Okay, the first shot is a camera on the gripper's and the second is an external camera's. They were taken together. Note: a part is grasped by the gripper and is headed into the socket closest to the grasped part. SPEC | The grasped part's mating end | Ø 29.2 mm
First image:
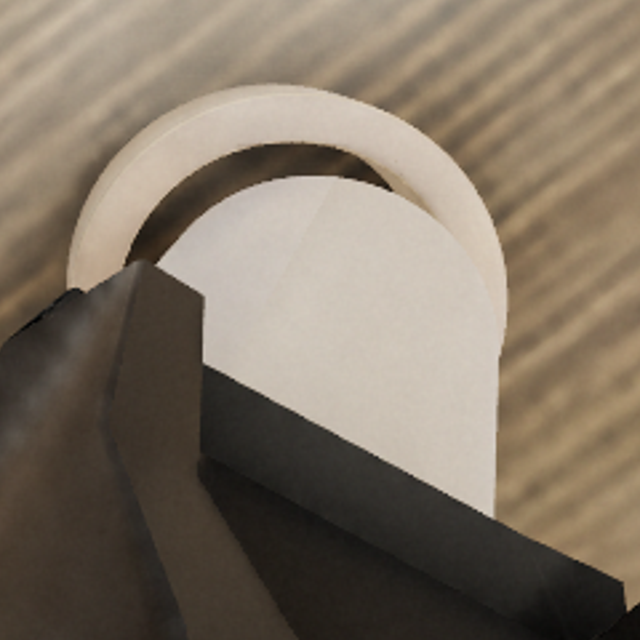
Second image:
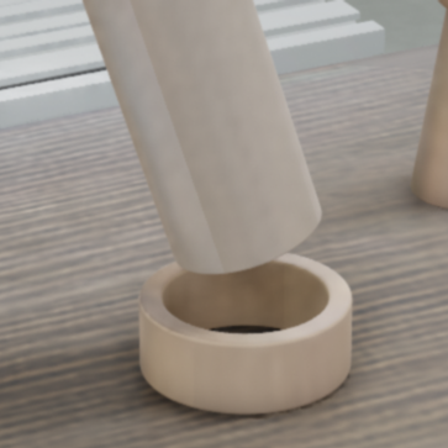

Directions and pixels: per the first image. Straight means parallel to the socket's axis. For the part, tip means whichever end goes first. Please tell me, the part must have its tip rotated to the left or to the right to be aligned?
To the left.
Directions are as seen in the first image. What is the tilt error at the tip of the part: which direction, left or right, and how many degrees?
Right, 16°
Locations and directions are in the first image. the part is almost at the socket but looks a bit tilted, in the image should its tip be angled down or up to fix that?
its tip should be angled down.
